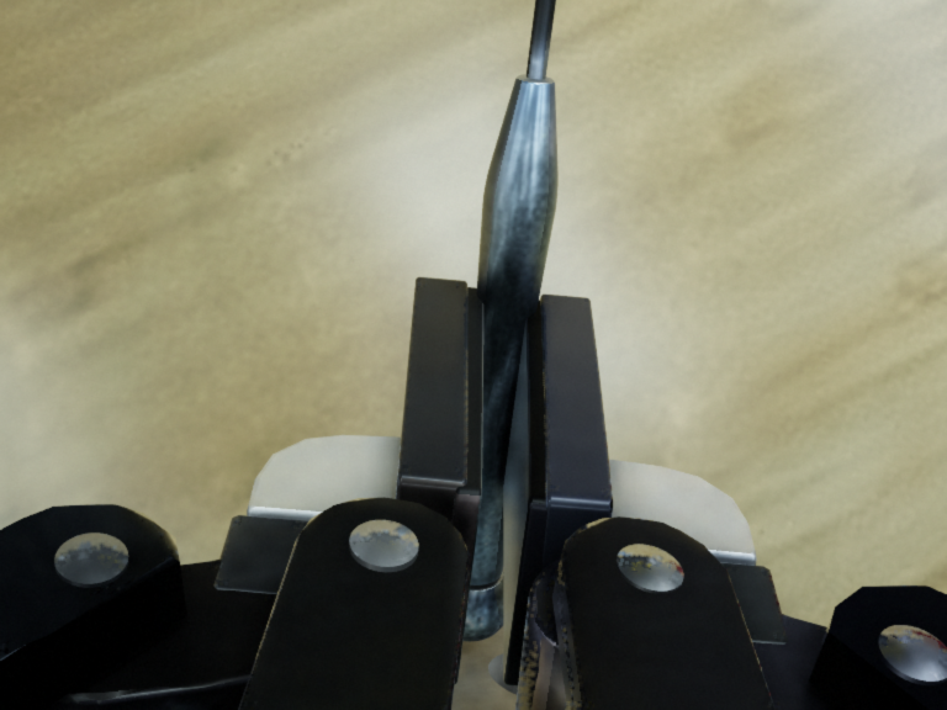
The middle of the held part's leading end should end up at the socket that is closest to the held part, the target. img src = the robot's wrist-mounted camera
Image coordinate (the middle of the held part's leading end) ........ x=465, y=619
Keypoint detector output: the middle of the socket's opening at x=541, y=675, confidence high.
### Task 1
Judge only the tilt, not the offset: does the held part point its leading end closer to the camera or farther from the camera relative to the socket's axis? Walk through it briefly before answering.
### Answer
If it were straight, the held part would be seen about 66° from end-on
It's seen about 50° from end-on
Its back end leans 66 - 50 = 16° closer to the camera, so its leading end points farther from the camera
=> farther
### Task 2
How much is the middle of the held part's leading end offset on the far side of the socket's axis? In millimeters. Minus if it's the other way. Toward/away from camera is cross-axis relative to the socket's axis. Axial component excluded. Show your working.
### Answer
Leading end at x=465, y=619, socket at x=541, y=675
Gap along the axis ≈ 3.1 mm
Pushed straight in, it lands at x=462, y=643
Its miss has a component of 17.7 px farther from the camera
Scale that way ≈ 3.7 px/mm
Offset = 17.7 / 3.7 = 4.8 mm
=> 4.8
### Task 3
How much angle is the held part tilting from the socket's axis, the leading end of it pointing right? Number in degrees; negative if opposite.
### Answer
1
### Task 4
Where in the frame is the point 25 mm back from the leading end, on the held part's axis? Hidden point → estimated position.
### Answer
x=488, y=444
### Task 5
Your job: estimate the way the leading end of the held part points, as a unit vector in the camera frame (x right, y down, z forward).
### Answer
[-0.10, 0.90, 0.43]
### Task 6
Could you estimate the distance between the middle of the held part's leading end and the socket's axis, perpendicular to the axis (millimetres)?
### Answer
11.1
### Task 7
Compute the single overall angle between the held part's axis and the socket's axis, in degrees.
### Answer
16
